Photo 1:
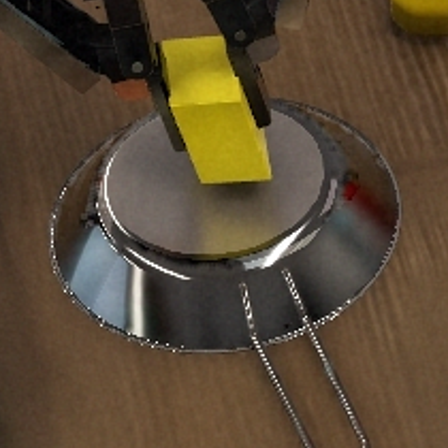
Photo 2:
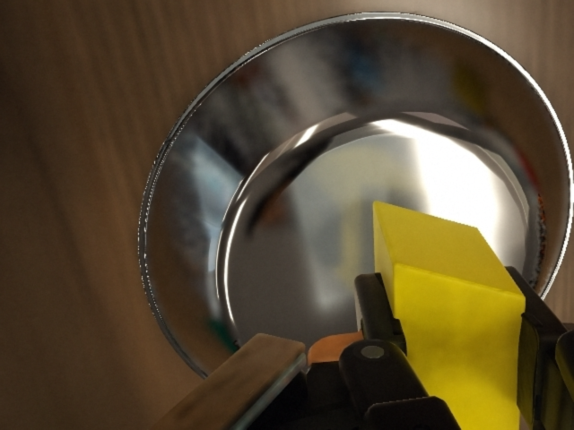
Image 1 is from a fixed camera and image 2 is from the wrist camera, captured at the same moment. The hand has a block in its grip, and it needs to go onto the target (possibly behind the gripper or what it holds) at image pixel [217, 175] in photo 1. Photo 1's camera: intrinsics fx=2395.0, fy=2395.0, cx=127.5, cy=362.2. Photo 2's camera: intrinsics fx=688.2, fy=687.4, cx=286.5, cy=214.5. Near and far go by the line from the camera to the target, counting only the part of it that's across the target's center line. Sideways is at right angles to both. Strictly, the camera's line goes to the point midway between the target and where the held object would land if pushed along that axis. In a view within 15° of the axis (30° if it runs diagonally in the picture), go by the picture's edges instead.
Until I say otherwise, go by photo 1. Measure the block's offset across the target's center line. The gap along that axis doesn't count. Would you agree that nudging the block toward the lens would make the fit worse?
No
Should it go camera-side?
Yes.
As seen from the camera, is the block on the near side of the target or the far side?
far
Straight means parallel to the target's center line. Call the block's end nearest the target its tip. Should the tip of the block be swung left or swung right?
It should be swung left.
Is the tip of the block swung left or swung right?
It's swung right.
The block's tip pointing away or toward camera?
toward
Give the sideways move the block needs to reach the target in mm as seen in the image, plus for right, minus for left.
-7.0 mm
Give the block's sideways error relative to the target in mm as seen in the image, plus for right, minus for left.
+7.0 mm
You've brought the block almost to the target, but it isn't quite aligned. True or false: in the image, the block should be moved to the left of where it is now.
True
